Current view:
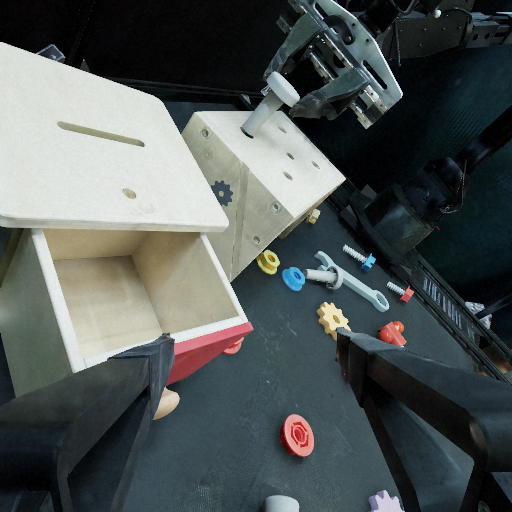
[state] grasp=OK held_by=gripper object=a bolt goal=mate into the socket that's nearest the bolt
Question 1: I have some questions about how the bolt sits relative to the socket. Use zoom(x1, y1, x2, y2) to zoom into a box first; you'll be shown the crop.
zoom(200, 80, 300, 180)
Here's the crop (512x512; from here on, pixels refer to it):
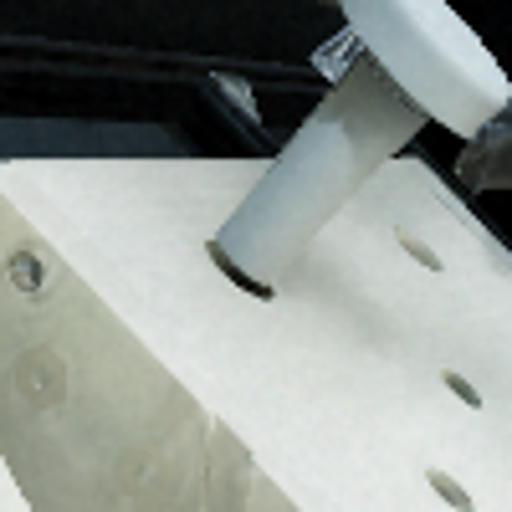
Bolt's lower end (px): [242, 258]
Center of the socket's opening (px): [240, 269]
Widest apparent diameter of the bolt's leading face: 74 px
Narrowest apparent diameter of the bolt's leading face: 22 px
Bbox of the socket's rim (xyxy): [205, 239, 274, 300]
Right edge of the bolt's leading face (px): [269, 284]
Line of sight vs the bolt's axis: 73 degrees
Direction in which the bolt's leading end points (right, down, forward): [-0.66, 0.57, 0.49]
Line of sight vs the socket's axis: 70 degrees
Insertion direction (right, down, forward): [-0.60, 0.59, 0.54]
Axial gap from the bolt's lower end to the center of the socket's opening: 3 mm
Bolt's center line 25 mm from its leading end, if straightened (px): [322, 153]
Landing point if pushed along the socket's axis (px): [234, 269]
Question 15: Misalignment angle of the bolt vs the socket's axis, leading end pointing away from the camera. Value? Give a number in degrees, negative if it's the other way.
-2
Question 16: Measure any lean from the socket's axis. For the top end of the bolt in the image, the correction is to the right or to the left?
left
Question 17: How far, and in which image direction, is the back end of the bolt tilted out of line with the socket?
4° to the right
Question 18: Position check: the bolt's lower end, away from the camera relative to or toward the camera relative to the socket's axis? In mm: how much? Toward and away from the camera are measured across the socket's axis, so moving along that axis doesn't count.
Unclear from this view: somewhere between 5 mm toward and 8 mm away. I'd look again from closer, or from another side.
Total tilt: 4 degrees
